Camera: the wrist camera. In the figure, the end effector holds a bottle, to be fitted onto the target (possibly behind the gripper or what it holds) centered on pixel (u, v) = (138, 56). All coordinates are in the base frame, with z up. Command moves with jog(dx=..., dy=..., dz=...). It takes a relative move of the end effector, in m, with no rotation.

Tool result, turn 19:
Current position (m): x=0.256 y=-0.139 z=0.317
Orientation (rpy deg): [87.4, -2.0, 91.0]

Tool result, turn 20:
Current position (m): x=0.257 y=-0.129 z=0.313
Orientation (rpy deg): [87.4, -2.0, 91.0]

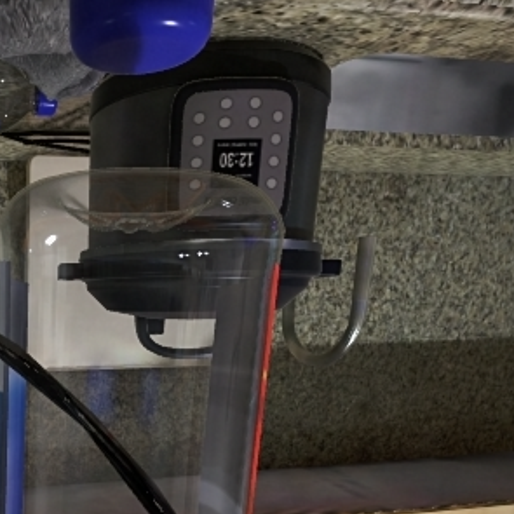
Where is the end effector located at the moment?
x=0.257 y=-0.129 z=0.313
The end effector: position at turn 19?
x=0.256 y=-0.139 z=0.317
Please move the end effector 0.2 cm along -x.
jog(dx=-0.002, dy=0.000, dz=0.000)
